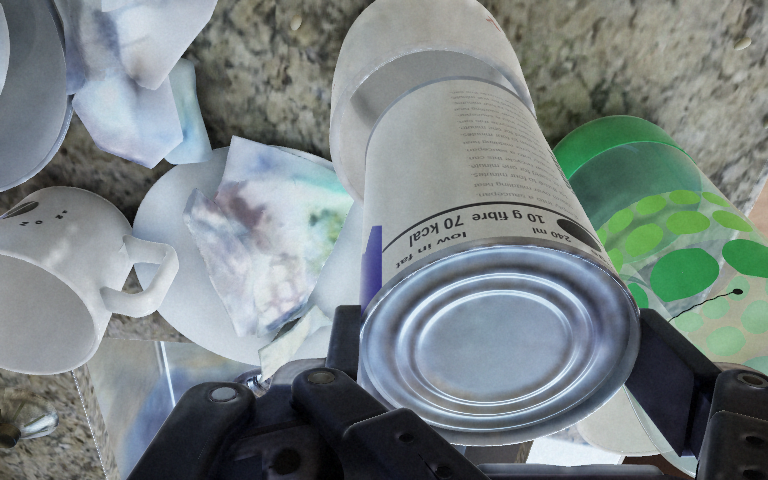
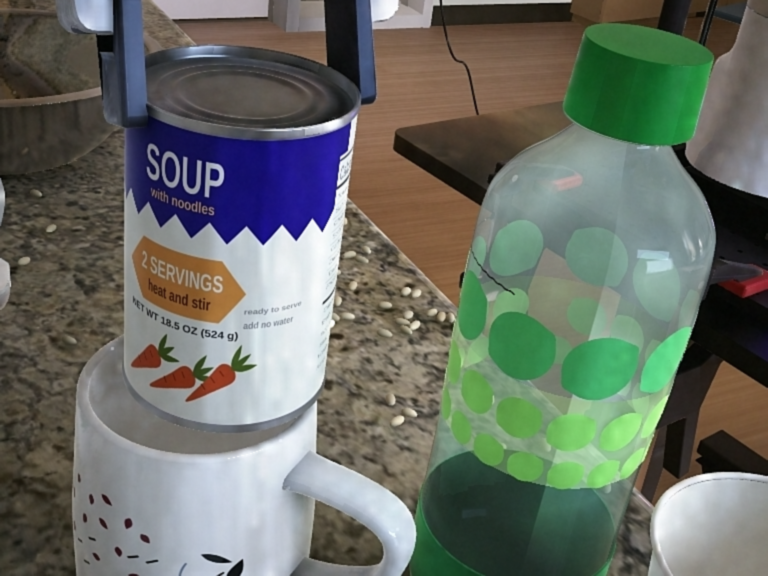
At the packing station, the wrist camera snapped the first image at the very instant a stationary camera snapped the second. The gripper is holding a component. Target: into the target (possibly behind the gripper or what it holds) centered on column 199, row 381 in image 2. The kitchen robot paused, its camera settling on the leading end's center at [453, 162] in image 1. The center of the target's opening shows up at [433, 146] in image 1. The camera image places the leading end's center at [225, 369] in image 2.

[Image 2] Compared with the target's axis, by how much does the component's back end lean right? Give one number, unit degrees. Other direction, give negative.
1.0

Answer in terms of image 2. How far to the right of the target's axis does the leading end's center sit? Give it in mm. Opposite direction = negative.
9.5

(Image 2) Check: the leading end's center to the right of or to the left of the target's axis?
Right
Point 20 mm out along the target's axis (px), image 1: [435, 168]
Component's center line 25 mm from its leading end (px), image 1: [460, 192]
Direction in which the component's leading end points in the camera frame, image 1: [0.00, -0.57, 0.82]
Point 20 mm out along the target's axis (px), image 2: [200, 337]
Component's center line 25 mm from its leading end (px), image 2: [229, 313]
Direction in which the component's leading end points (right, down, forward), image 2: [-0.13, 0.85, 0.51]
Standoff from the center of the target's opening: 6.3 mm
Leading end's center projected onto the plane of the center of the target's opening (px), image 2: [225, 383]
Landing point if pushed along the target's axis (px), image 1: [452, 155]

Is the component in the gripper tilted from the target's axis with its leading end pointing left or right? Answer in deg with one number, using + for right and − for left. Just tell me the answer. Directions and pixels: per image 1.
-0.6

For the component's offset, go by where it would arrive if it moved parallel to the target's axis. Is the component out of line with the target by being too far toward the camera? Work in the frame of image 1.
No
